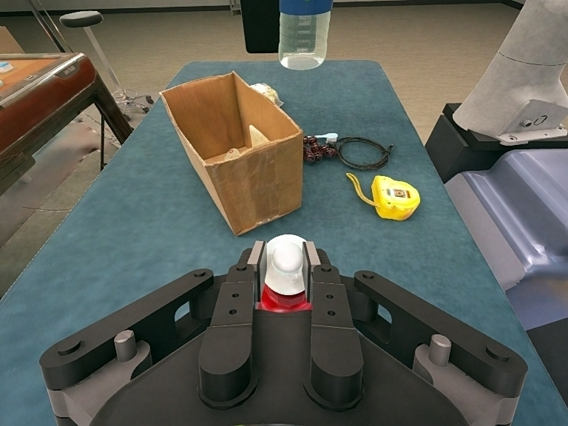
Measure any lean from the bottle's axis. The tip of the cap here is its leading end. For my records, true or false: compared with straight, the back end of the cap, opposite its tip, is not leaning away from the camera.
True
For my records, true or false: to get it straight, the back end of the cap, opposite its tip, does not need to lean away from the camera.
False
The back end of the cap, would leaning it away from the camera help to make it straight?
Yes
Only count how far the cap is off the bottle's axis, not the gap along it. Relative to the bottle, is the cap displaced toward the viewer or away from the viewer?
Away from the viewer
